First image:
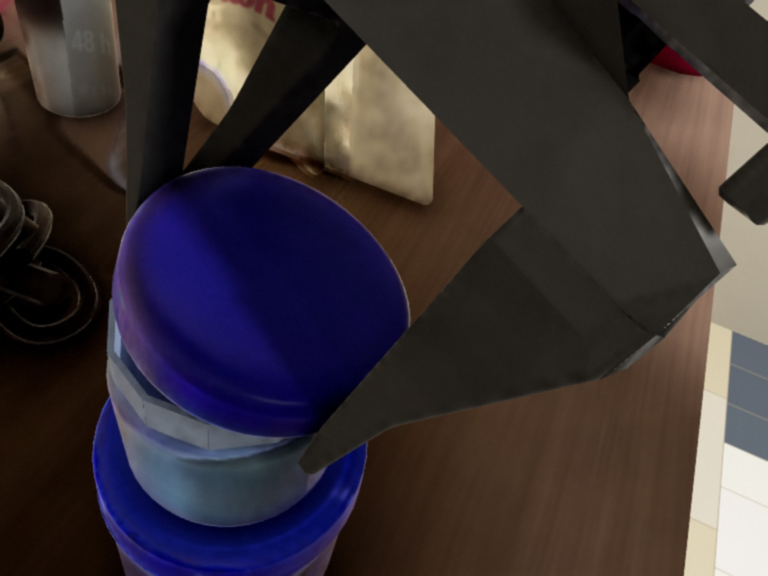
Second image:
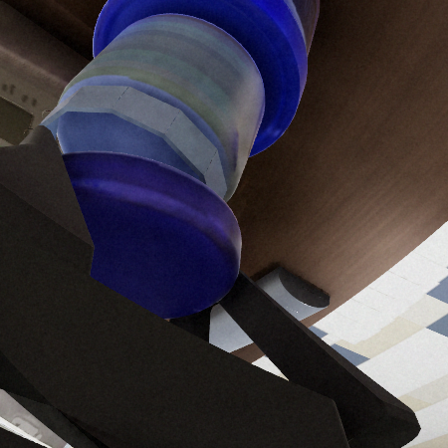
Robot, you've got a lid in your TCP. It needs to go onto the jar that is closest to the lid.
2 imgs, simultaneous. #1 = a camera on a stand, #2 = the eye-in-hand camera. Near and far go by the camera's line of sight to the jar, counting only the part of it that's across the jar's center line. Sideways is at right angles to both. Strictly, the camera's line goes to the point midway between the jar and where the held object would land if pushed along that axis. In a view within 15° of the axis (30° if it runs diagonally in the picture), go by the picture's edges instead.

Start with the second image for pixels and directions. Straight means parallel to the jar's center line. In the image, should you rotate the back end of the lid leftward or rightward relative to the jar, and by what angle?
Leftward, 14°
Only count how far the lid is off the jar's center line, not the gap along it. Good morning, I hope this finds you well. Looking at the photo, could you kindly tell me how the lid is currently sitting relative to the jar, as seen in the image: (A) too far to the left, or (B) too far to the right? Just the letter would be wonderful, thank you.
B
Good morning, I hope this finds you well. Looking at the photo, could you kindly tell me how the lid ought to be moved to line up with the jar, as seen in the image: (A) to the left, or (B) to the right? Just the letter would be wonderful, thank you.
A
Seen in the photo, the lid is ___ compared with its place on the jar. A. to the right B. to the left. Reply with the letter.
A
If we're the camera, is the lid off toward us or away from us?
away from us
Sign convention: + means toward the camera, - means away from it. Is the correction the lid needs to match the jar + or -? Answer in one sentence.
The correction is +.
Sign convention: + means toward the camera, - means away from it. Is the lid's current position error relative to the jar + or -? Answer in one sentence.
The error is -.
